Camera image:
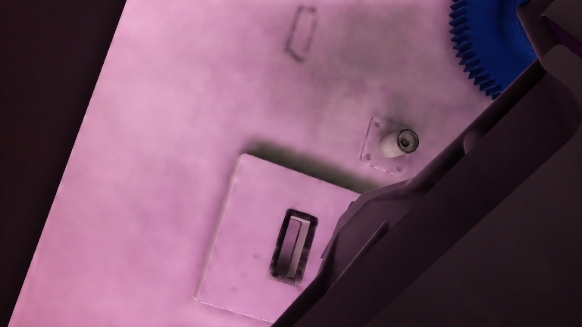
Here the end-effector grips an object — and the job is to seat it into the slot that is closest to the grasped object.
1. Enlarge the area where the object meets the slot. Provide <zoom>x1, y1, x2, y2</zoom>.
<zoom>250, 150, 420, 320</zoom>
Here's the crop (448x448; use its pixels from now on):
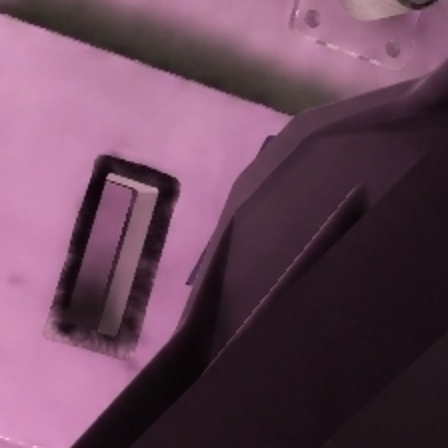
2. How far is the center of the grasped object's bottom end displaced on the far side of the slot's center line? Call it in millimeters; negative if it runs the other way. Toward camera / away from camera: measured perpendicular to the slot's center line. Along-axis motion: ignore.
4
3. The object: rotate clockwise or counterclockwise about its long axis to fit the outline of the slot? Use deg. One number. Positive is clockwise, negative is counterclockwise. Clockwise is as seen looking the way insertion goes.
-13
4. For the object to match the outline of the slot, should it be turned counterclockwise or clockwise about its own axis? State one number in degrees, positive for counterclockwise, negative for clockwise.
13
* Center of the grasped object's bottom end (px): [250, 223]
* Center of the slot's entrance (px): [113, 254]
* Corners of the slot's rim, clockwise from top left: [108, 170], [162, 188], [118, 339], [63, 322]
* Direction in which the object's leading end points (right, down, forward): [-0.27, 0.07, 0.96]
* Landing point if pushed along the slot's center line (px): [147, 222]
